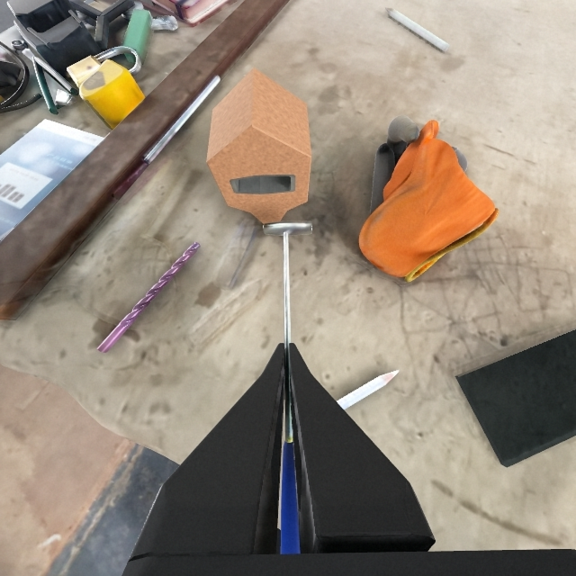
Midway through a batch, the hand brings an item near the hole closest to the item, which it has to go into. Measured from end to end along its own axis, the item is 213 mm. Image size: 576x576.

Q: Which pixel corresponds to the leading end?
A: (287,222)
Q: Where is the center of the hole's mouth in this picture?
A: (263,185)
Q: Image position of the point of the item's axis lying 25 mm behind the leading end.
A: (288,248)
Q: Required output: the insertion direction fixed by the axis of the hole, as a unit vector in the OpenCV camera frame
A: [-0.03, -0.96, 0.28]
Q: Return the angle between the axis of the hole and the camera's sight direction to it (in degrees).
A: 44
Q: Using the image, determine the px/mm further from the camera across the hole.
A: 1.1
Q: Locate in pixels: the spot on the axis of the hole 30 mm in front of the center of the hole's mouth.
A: (263,218)
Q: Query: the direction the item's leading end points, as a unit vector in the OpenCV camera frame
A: [-0.02, -0.92, 0.38]
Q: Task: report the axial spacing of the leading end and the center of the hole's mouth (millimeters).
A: 24.0
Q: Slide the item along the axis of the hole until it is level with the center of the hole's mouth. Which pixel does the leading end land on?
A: (286,198)
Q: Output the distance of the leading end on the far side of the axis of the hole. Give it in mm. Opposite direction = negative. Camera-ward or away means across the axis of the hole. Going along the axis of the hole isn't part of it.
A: 12.8
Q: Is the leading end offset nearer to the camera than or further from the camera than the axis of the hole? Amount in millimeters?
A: 12.8 mm further
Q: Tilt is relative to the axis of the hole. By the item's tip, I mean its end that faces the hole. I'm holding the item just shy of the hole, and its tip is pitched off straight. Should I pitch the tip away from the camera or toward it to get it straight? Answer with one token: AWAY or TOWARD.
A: TOWARD
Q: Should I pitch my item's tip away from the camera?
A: No.
